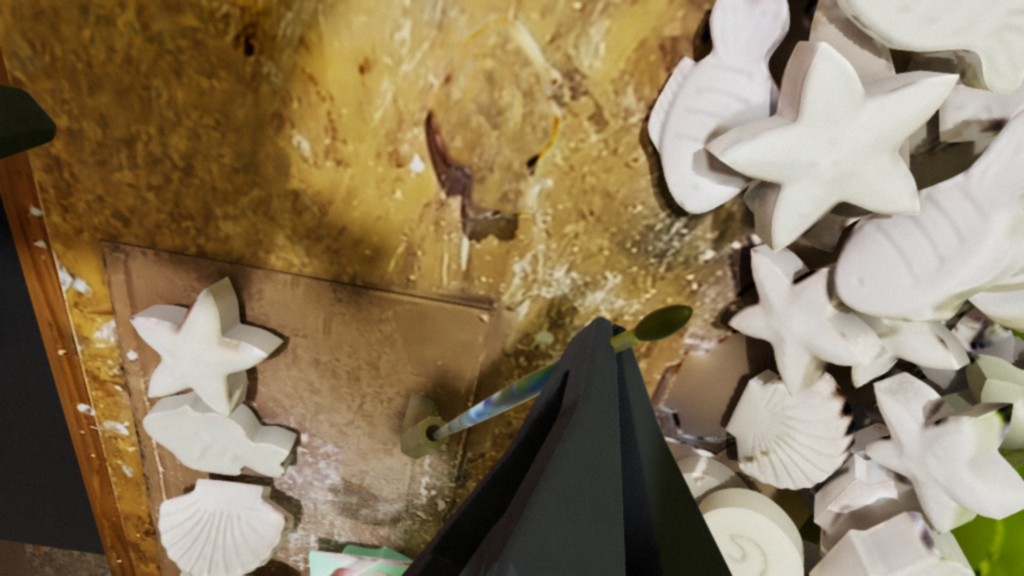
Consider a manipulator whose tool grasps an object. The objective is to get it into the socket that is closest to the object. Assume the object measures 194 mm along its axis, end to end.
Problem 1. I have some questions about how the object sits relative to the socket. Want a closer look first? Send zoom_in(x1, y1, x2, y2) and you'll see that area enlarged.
zoom_in(390, 400, 490, 500)
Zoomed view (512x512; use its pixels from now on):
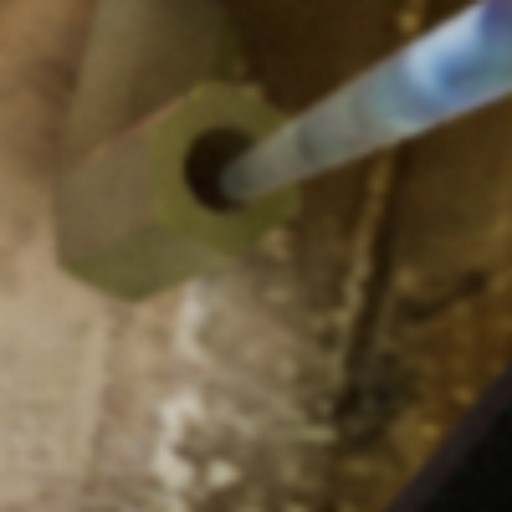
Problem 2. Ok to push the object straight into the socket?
No. Swing the object's rear end 6 deg away from the camera, pivoting on its leading end. Move the object 2 mm up in the image. Then slide it straight in.
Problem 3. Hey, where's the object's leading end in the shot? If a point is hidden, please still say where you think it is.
(238, 180)
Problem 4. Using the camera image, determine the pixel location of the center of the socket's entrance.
(224, 169)
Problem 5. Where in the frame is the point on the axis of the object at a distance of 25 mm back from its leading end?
(309, 145)
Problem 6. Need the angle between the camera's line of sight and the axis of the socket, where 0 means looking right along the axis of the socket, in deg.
21
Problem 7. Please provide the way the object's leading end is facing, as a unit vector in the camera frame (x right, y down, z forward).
[-0.36, 0.34, 0.87]
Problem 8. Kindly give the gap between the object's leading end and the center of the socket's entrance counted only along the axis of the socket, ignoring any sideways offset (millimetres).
3
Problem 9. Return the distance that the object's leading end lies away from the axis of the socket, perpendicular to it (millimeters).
2
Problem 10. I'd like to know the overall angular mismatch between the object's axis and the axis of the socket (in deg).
6
